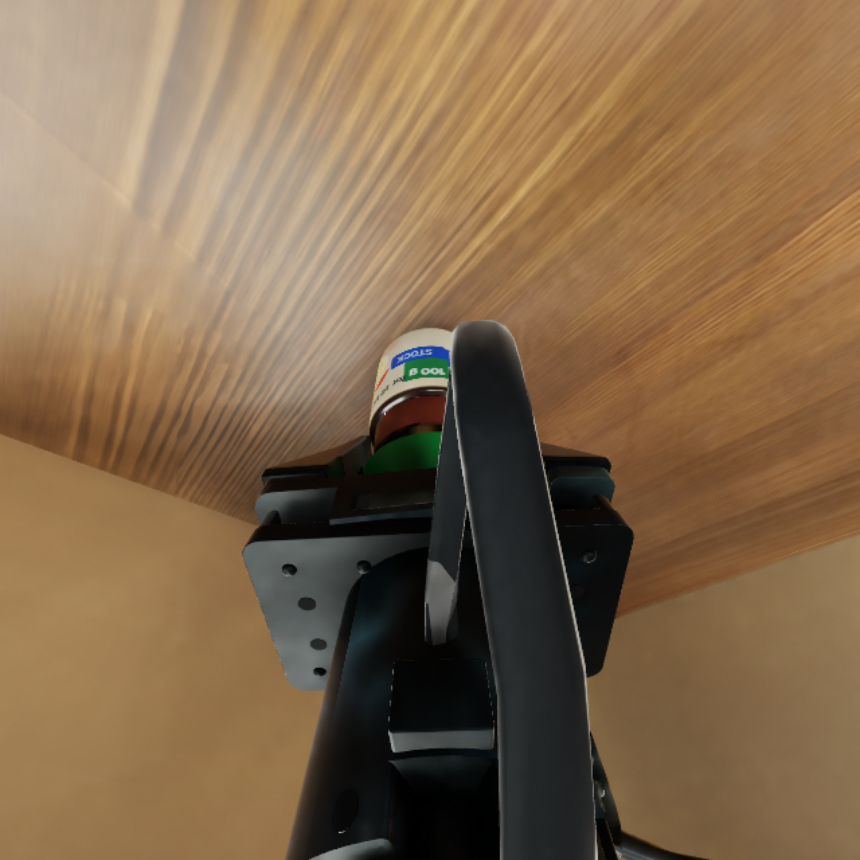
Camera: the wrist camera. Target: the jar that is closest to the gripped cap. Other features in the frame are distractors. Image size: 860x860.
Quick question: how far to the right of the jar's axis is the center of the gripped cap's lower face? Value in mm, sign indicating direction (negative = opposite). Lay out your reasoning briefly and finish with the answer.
Leading end at (434, 480), jar at (432, 465)
Gap along the axis ≈ 9.5 mm
Pushed straight on, it lands at (434, 465)
Its miss has a component of 1.7 px to the right
Scale that way ≈ 2.03 px/mm
Offset = 1.7 / 2.03 = 0.8 mm
So: 0.8
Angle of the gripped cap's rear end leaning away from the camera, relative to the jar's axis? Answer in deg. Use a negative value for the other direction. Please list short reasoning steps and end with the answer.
Leading end at (434, 480)
10 mm back along its center line: (435, 498)
If it were straight, that would be at (435, 497)
The difference has a component of 0.7 px further from the camera
At about 1.32 px/mm, that's 0.7 / 1.32 = 0.5 mm
Its rear end leans asin(0.5 / 10) = 3° that way, so its leading end points nearer to the camera
So: 3
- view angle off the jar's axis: 49°
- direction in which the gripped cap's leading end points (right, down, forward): [-0.02, -0.72, 0.69]
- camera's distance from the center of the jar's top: 18.8 cm
